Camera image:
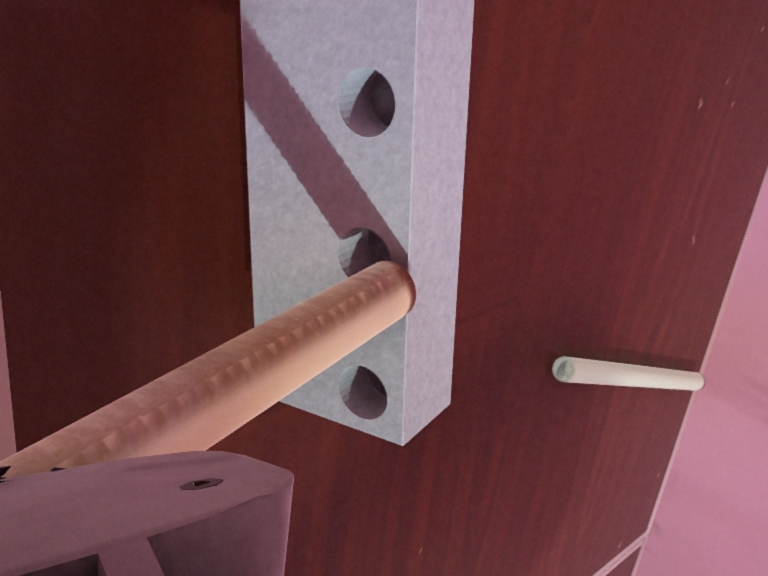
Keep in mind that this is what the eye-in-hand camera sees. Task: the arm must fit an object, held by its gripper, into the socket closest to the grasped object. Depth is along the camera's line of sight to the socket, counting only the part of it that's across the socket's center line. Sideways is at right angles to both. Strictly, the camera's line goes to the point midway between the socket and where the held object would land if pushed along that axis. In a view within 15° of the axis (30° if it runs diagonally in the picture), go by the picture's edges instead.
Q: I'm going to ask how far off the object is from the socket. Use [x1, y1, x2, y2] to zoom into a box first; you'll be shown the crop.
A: [290, 150, 550, 410]
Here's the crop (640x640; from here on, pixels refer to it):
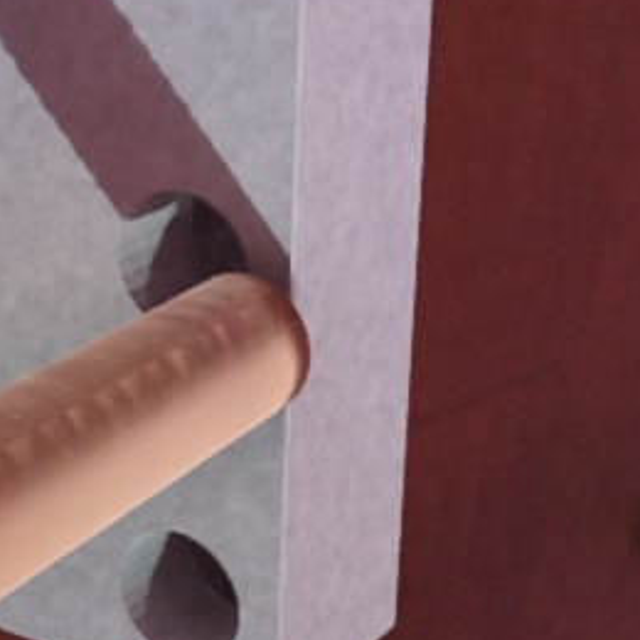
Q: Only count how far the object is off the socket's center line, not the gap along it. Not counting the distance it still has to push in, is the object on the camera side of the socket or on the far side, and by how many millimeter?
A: On the camera side, 6.4 mm.
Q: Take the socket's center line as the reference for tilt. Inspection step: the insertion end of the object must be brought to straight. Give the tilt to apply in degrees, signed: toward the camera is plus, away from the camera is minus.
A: 2°
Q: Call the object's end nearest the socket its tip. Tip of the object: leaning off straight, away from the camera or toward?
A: Away
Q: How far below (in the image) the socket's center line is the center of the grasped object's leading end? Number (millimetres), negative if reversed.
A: 10.4
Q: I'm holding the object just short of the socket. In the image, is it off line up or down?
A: down
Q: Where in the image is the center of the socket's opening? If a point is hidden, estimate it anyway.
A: [182, 266]
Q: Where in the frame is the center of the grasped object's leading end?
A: [245, 343]
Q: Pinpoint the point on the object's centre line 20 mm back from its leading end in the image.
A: [142, 405]
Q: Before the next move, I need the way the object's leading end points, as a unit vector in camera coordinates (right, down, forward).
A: [0.50, -0.30, 0.81]
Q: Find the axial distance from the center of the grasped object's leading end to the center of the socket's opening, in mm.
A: 4.7
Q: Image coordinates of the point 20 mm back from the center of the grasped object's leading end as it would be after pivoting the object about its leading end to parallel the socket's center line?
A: [136, 405]
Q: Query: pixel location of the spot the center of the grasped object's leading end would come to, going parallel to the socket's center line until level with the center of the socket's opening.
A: [269, 330]
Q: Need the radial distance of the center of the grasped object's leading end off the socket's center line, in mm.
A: 12.2
